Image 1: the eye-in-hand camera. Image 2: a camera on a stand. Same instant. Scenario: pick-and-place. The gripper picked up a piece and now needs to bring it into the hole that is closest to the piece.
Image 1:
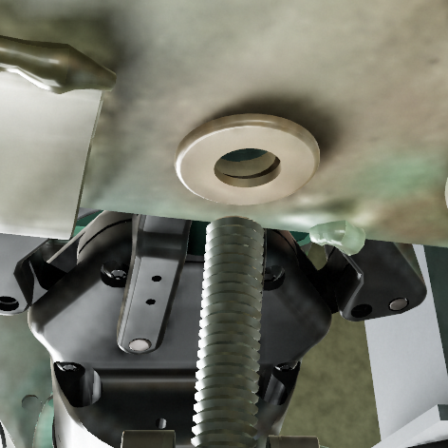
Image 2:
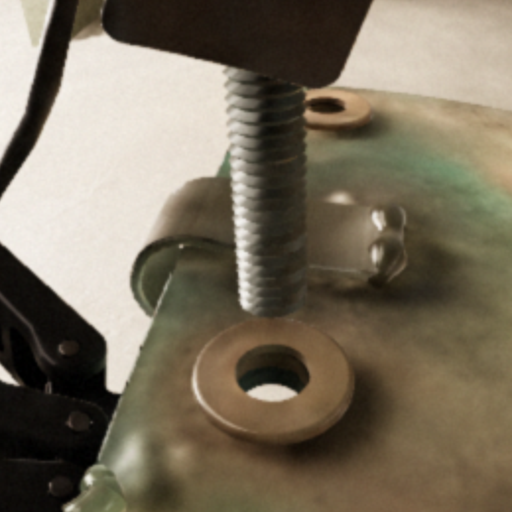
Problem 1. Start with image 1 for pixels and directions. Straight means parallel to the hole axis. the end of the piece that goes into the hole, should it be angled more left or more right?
left
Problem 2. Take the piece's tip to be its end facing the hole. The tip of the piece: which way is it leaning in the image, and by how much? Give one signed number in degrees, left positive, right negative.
-6°
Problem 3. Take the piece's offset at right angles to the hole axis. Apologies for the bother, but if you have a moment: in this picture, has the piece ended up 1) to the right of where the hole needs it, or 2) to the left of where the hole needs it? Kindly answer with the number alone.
2
